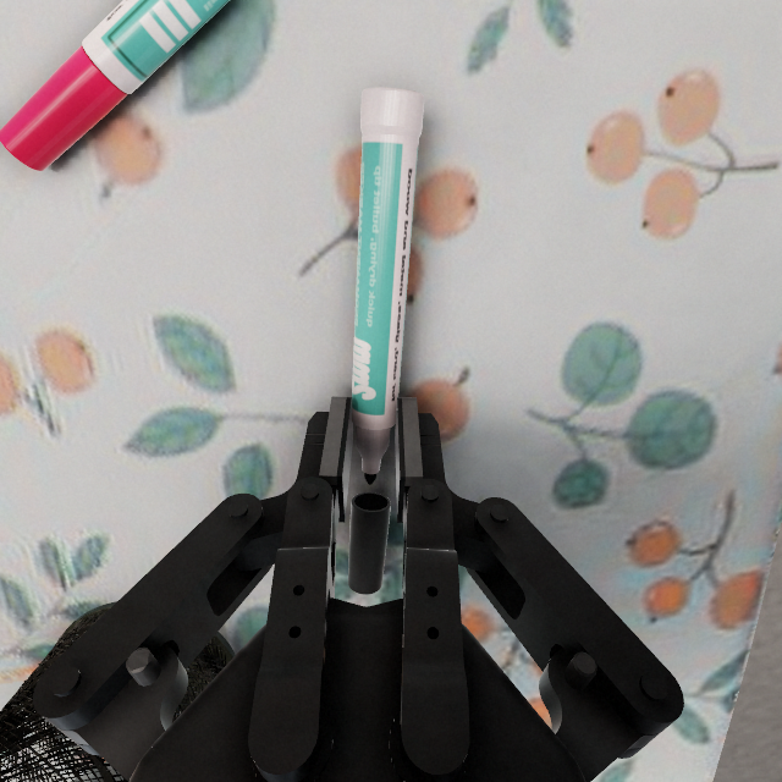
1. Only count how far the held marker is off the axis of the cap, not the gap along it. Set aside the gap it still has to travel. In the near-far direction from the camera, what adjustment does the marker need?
Move it farther from the camera.

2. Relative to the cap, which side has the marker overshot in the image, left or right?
Left

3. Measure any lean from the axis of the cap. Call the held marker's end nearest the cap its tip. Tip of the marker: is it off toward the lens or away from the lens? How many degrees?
Away from the lens, 5°

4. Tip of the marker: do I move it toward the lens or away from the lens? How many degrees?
Toward the lens, 5°

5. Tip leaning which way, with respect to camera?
Away from the camera.
